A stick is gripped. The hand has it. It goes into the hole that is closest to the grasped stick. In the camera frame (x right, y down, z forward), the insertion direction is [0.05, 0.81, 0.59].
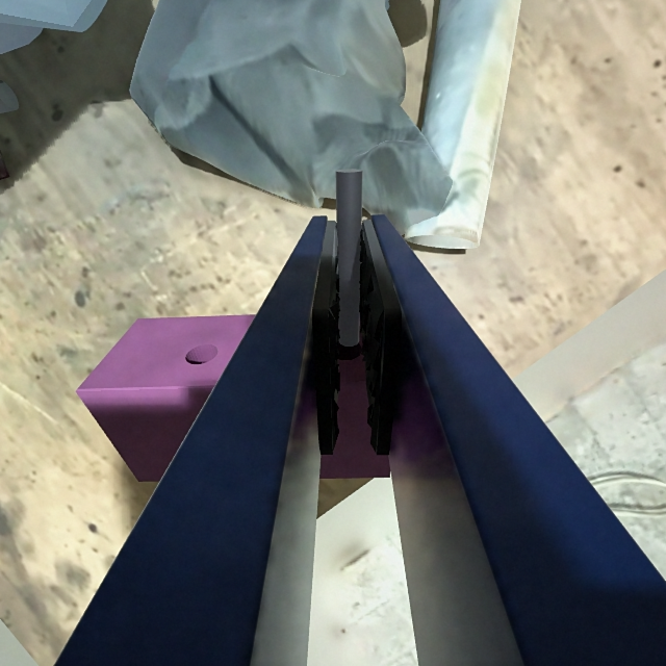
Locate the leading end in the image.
(348, 340)
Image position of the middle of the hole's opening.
(346, 349)
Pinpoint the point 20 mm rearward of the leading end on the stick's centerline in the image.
(349, 276)
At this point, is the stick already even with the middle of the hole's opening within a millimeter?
Yes
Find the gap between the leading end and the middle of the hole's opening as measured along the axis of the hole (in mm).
0.7 mm
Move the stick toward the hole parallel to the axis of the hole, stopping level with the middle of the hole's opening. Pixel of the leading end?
(348, 342)
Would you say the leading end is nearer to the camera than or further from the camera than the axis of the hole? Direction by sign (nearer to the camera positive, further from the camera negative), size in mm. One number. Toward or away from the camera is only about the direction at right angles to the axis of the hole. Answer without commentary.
-3.2
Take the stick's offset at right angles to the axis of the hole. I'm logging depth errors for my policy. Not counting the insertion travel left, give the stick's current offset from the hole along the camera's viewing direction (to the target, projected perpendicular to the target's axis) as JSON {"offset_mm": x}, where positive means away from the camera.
{"offset_mm": 3.2}
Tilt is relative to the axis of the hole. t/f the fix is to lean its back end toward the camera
true
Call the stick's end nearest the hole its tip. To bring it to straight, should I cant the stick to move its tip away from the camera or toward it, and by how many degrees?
Tip away from the camera, 4°
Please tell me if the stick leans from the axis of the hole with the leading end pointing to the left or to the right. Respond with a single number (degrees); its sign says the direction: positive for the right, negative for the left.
-1
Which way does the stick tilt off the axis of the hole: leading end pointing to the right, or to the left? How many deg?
Left, 1 deg
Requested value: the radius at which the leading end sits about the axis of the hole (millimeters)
3.3 mm
